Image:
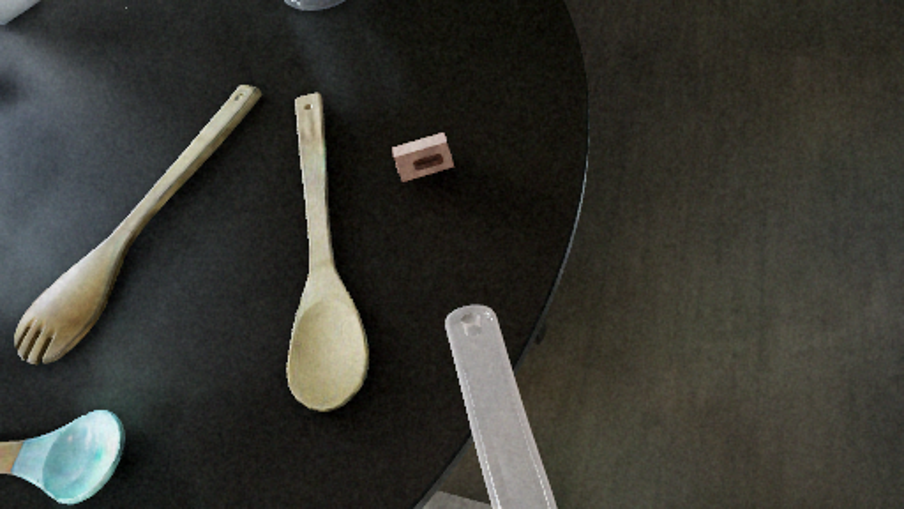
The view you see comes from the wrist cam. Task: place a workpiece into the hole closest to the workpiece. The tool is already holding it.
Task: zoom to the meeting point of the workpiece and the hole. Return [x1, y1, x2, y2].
[210, 90, 620, 500]
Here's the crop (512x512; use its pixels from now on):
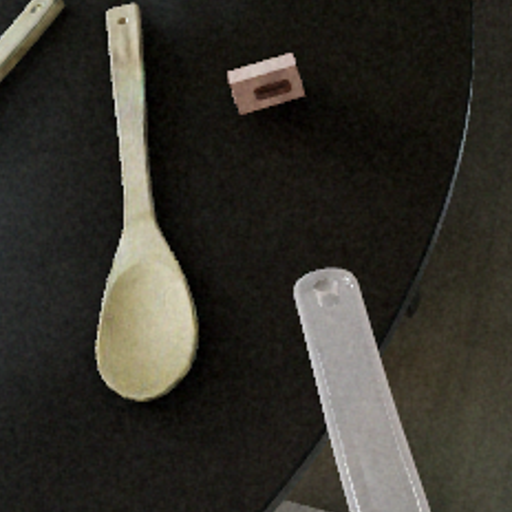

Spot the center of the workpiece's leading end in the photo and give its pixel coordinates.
[321, 274]

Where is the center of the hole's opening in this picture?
[272, 90]

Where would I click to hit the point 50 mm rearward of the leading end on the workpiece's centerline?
[347, 361]

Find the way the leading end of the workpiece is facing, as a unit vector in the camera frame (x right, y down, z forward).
[-0.12, -0.43, 0.90]

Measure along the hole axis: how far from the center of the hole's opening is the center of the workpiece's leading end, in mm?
Can't tell exactly at this size: probably 191 to 240 mm. A closer look would settle it.

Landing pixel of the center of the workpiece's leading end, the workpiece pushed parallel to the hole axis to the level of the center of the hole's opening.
[271, 90]

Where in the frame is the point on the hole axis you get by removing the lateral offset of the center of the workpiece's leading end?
[323, 274]

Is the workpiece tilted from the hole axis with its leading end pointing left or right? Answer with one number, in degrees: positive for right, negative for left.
-1

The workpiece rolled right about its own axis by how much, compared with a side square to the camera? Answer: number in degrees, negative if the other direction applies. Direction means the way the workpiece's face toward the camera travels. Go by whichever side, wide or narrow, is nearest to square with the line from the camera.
5

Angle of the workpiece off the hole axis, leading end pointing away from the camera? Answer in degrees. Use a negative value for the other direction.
-1
